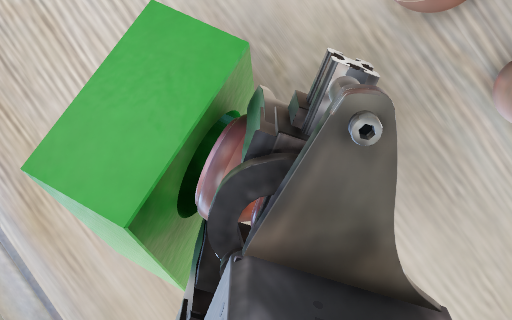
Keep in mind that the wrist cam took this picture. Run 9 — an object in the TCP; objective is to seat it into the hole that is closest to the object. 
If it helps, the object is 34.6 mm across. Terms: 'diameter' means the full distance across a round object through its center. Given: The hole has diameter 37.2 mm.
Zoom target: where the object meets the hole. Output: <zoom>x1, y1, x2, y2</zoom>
<zoom>80, 40, 350, 310</zoom>
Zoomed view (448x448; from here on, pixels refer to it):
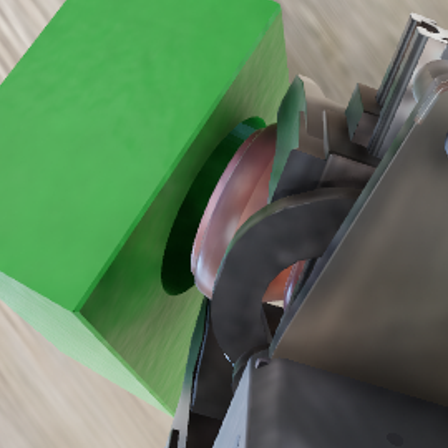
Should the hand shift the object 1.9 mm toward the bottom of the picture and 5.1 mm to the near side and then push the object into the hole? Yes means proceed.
No. That move goes the wrong way. Tilt the object's tail end 4 deg to the near side, pivoting on its leading end. Shift the object 1.9 mm toward the bottom of the picture and 5.1 mm to the far side. Then push it straight in.
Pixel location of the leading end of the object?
[229, 201]
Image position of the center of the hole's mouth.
[217, 207]
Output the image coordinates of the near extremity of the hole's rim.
[187, 192]
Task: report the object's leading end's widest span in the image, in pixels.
163
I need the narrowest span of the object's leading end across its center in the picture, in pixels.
36
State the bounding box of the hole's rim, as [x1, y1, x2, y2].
[161, 116, 267, 295]
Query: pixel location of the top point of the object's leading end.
[264, 128]
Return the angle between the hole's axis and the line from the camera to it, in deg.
72
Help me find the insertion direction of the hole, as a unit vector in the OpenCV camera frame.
[-0.87, -0.44, 0.24]
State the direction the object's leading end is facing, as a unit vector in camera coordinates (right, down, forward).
[-0.89, -0.42, 0.16]
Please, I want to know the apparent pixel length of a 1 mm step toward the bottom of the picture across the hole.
5.3
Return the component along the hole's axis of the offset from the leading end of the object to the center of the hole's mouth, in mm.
3.2
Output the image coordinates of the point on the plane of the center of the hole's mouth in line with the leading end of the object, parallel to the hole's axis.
[214, 194]
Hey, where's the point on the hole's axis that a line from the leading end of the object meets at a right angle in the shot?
[232, 214]
